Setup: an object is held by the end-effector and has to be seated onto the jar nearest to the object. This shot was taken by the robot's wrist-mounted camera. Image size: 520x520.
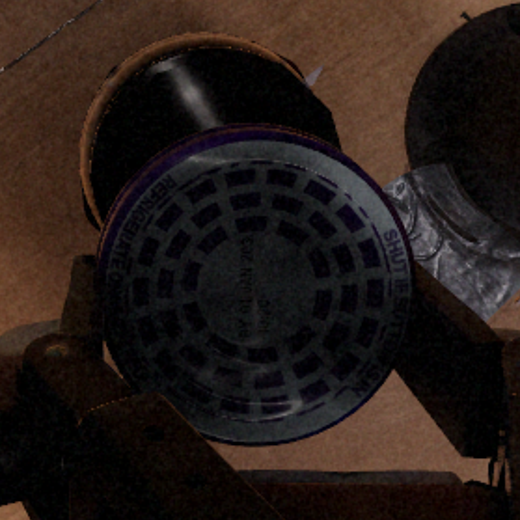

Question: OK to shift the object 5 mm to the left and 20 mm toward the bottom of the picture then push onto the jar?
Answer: No. That move goes the wrong way. Swing the object's back end 2 deg to the left and 3 deg toward the top of the picture, pivoting on its leading end. Shift the object 5 mm to the left and 20 mm toward the top of the picture. Then slide it straight on.
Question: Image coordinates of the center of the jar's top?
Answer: [218, 177]
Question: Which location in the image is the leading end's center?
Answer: [249, 277]
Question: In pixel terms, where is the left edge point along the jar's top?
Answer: [89, 176]
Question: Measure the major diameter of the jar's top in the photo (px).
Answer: 259 px
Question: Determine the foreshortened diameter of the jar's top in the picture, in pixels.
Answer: 251 px
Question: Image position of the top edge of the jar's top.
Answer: [218, 47]
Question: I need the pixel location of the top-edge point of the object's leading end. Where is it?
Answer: [250, 122]
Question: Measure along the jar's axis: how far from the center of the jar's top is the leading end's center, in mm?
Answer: Unclear from nearly end-on: roughly 0 to 18 mm. A side view would help.
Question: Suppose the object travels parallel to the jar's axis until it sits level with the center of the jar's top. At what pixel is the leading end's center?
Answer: [239, 261]
